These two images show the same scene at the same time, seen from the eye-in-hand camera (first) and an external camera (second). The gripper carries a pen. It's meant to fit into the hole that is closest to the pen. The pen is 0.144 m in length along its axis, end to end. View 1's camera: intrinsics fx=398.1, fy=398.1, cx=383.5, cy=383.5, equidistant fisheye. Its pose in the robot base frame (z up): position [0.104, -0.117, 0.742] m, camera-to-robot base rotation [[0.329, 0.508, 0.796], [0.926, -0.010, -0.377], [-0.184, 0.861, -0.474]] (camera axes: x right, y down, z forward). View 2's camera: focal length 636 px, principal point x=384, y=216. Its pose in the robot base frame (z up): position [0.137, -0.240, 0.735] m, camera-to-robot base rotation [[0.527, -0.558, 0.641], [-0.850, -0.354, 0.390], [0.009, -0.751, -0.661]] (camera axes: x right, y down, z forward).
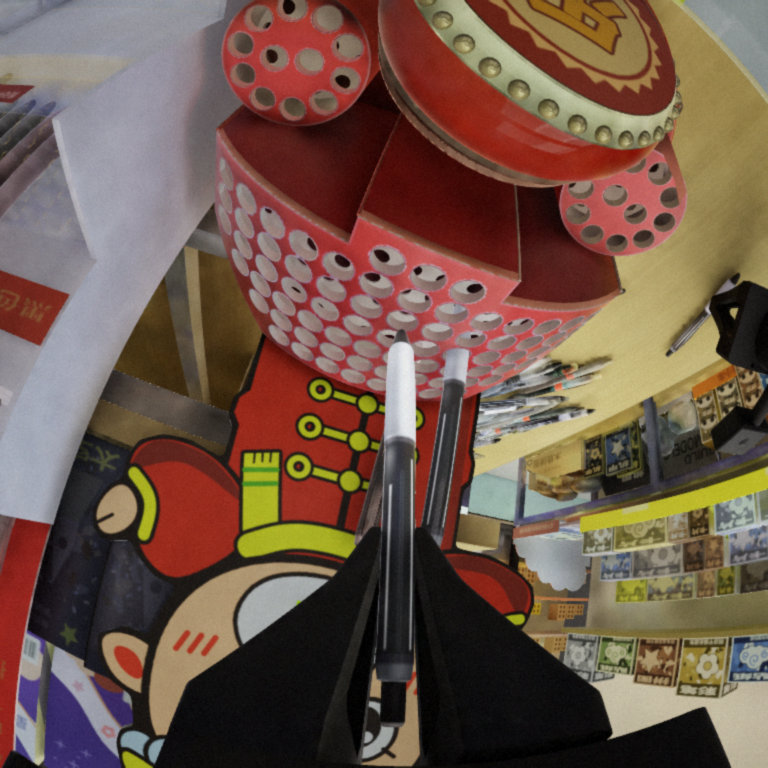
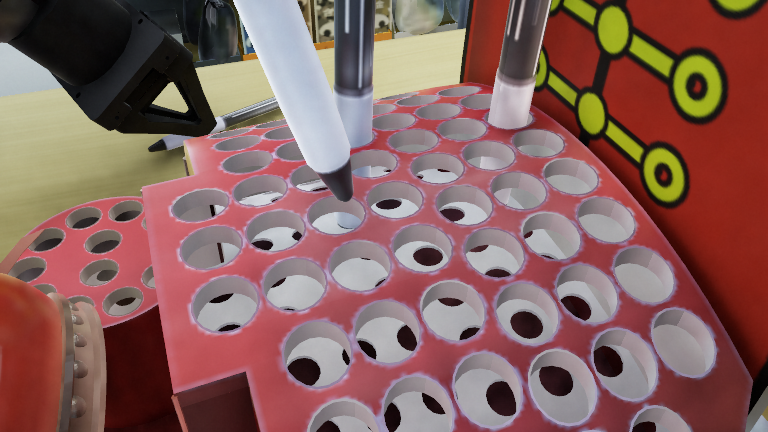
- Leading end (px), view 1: x=401, y=331
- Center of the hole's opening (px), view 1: x=401, y=321
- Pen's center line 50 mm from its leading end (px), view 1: x=400, y=426
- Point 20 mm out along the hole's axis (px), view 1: x=393, y=360
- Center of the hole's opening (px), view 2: x=337, y=214
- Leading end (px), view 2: x=346, y=198
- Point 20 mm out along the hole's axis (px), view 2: x=333, y=143
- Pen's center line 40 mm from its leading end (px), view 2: x=283, y=45
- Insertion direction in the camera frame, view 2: [-0.01, 0.75, 0.66]
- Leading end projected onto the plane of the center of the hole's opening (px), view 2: x=347, y=208
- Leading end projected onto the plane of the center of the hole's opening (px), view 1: x=402, y=325

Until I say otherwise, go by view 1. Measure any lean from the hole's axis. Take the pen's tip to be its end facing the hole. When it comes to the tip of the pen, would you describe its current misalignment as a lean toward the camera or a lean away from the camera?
Away

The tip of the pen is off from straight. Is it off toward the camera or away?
away

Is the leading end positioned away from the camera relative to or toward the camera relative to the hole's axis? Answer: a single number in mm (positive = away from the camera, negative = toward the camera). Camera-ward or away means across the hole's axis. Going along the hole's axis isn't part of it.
3.0

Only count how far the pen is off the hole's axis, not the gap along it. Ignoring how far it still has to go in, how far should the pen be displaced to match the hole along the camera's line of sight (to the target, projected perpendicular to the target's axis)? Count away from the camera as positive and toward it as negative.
-3.0 mm

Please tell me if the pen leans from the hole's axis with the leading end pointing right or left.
Left
